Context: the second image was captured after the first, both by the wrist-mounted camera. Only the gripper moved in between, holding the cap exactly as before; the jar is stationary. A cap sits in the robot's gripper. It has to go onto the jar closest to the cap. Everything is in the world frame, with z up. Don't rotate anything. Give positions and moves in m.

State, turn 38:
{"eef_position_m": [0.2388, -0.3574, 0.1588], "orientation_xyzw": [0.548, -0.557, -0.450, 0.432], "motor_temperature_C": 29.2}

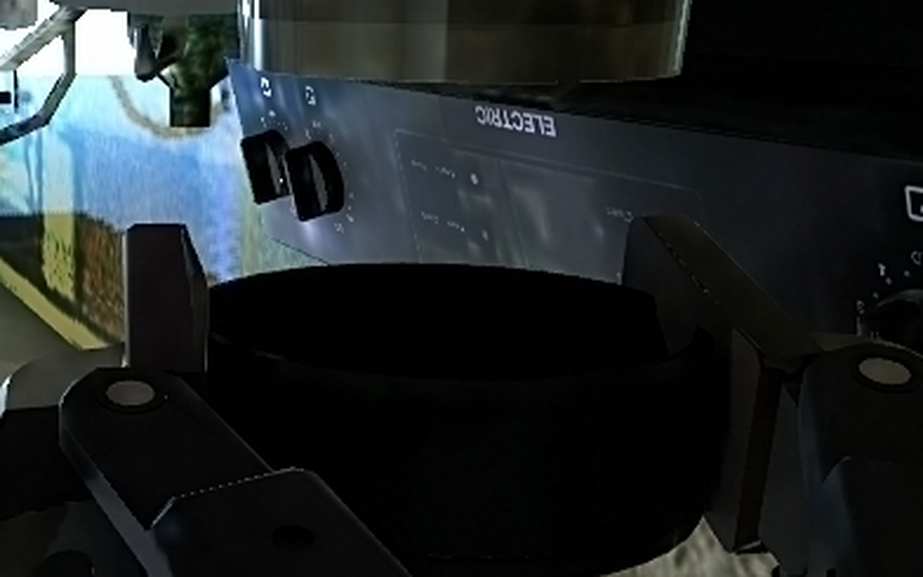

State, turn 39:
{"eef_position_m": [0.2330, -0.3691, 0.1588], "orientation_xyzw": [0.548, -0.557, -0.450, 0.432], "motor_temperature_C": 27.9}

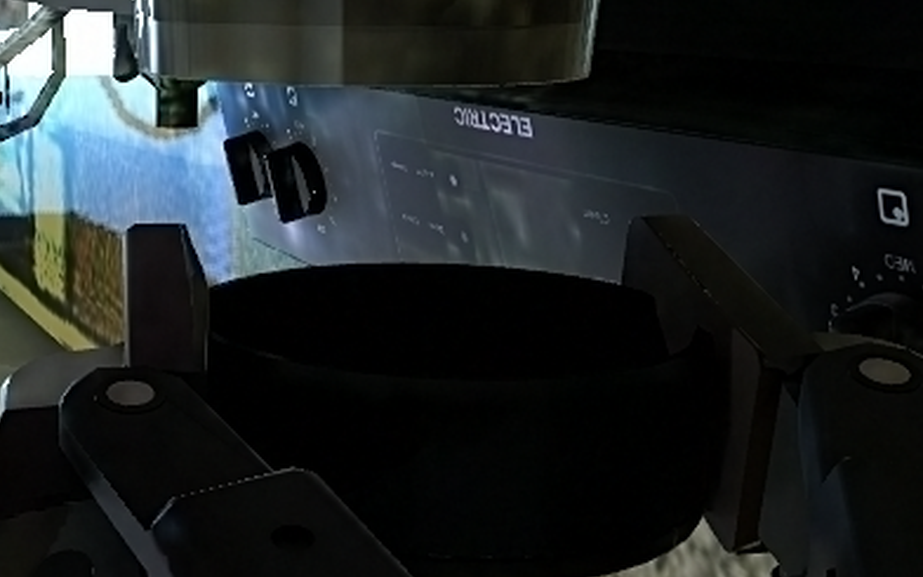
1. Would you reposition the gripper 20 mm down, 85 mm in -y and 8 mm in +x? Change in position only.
[0.0080, -0.0850, -0.0200]
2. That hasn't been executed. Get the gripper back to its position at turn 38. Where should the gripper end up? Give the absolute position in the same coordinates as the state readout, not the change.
[0.2388, -0.3574, 0.1588]
